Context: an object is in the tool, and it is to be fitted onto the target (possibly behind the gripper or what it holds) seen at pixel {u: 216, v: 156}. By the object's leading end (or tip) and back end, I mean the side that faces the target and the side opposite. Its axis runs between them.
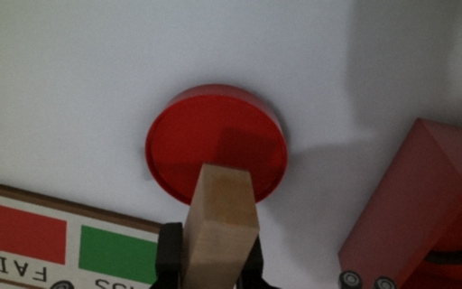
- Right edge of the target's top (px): (282, 167)
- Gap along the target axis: 28 mm
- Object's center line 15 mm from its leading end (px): (211, 240)
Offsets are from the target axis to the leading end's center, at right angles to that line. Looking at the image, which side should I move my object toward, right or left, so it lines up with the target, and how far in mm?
Left, 1 mm
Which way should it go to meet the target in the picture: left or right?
Left
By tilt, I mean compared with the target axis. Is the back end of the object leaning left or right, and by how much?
Right, 7°
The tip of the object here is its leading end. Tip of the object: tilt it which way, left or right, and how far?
7° to the right
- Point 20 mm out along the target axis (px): (211, 186)
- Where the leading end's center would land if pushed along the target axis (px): (217, 165)
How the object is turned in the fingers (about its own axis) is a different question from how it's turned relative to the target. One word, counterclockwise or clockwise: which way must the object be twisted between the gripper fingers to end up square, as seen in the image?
counterclockwise
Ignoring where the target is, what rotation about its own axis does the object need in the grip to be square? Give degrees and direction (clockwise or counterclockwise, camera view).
13° counterclockwise
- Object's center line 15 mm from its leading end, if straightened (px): (206, 240)
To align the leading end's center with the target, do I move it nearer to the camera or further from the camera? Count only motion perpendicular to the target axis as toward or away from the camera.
Nearer
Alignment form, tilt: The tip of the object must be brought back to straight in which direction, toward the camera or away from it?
The tip must be brought back 2° toward the camera.
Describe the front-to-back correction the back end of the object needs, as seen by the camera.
Leaning away from the camera
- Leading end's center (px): (210, 209)
